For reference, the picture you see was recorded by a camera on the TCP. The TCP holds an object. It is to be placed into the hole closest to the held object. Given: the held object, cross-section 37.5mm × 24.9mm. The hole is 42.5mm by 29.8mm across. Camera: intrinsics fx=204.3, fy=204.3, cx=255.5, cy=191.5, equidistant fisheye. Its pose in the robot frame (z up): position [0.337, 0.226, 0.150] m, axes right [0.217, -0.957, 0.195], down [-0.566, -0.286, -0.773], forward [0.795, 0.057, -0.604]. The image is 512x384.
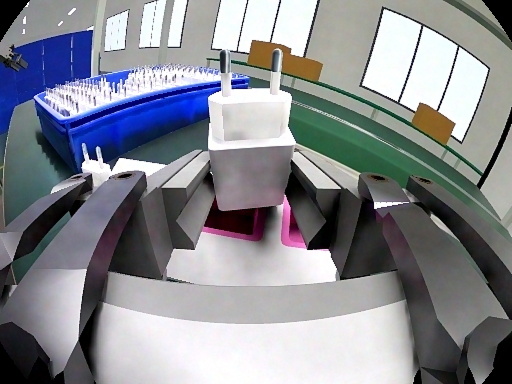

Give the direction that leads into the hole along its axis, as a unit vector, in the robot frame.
[0.34, 0.00, -0.94]

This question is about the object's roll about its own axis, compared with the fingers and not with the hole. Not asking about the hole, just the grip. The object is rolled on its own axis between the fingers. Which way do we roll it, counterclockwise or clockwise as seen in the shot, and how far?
Clockwise, 8°

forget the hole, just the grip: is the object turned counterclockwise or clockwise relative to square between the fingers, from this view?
counterclockwise

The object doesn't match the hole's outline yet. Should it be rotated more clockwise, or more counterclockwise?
It should be rotated more clockwise.

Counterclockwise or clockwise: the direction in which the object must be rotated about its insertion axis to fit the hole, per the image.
clockwise

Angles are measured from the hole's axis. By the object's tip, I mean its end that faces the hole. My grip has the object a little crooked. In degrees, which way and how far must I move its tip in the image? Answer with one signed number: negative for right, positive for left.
4°

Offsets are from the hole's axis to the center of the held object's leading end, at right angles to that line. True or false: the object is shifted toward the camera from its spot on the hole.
False

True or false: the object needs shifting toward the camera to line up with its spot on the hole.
True

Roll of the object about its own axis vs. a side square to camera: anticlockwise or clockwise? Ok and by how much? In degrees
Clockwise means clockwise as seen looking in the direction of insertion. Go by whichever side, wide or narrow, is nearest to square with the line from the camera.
8° anticlockwise

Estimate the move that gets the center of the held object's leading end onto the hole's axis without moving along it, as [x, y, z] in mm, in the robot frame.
[-10.0, 12.5, -3.6]

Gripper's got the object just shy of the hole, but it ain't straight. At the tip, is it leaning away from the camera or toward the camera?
Toward

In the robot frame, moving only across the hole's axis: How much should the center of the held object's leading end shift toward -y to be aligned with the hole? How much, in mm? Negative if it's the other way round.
-12.5

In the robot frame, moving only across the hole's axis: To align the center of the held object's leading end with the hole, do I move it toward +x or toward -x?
-x

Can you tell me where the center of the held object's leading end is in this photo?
(249, 192)

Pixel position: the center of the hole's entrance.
(223, 207)

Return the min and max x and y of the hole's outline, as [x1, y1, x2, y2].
[183, 181, 260, 235]

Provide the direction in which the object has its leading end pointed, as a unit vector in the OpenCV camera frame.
[-0.03, 0.65, 0.76]

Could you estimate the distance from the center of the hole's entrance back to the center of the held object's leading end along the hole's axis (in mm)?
7.9

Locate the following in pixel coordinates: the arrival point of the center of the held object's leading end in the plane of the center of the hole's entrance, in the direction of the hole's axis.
(248, 198)
